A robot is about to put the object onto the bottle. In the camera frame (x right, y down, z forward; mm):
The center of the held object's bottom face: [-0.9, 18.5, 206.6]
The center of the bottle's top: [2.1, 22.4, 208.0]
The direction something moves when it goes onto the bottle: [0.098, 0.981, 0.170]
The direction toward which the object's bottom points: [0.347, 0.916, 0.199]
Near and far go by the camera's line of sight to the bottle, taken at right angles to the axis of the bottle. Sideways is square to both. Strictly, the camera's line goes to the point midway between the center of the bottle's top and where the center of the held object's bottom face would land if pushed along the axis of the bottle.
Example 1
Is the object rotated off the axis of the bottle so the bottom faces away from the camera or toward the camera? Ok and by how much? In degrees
Away, 2°
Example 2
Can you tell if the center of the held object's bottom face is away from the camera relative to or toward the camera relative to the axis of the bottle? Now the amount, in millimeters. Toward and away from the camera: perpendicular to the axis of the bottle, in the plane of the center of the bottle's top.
Toward, 0.6 mm
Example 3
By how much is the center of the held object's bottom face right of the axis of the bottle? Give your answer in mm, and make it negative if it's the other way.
-2.6
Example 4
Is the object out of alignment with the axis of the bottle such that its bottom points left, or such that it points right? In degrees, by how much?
Right, 15°
